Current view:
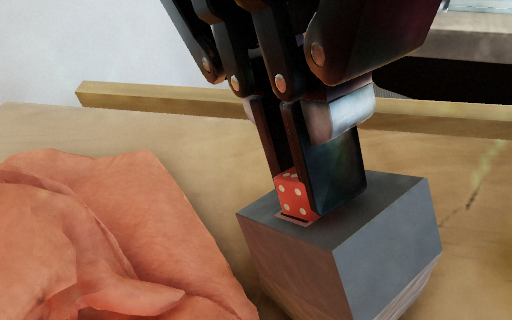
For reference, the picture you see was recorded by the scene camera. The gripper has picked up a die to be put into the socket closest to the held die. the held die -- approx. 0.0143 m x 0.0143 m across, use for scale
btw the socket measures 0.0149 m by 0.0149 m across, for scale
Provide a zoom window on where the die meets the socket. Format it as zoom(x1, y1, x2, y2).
zoom(250, 150, 360, 260)
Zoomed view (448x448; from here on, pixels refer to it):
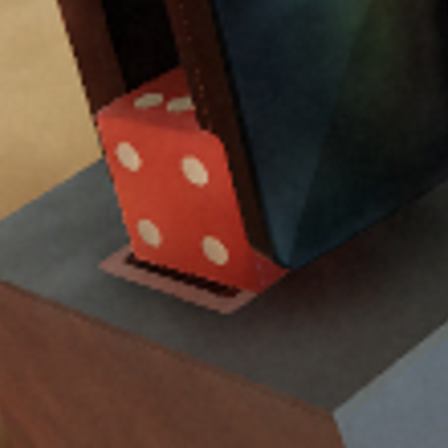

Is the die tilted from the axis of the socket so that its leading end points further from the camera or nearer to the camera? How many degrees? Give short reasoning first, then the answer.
Leading end at (248, 235)
10 mm back along its center line: (222, 131)
If it were straight, that would be at (214, 131)
The difference has a component of 2.6 px nearer to the camera
At about 4.73 px/mm, that's 2.6 / 4.73 = 0.5 mm
Its rear end leans asin(0.5 / 10) = 3° that way, so its leading end points further from the camera
Answer: further, 3 degrees

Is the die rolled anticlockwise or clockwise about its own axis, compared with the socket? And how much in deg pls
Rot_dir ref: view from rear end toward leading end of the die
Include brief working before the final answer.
Across its leading end, its midline runs from (193, 279) to (299, 194)
Matched to the socket, that would run from (186, 276) to (307, 196)
So it's rolled about 7° anticlockwise
Answer: anticlockwise, 7 degrees

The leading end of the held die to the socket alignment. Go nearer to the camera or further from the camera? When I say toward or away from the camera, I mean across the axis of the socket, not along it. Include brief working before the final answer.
Leading end at (248, 235), socket at (235, 236)
Gap along the axis ≈ 0.9 mm
Pushed straight in, it lands at (251, 244)
Its miss has a component of 13.1 px nearer to the camera
Scale that way ≈ 5.37 px/mm
Offset = 13.1 / 5.37 = 2.4 mm
Answer: further

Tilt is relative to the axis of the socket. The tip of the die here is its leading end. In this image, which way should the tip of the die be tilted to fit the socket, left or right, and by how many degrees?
Right, 3 degrees

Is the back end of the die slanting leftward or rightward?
It slants rightward.

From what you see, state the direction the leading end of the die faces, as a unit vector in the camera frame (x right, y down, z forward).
[0.26, 0.90, 0.35]

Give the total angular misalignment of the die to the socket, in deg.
5 degrees
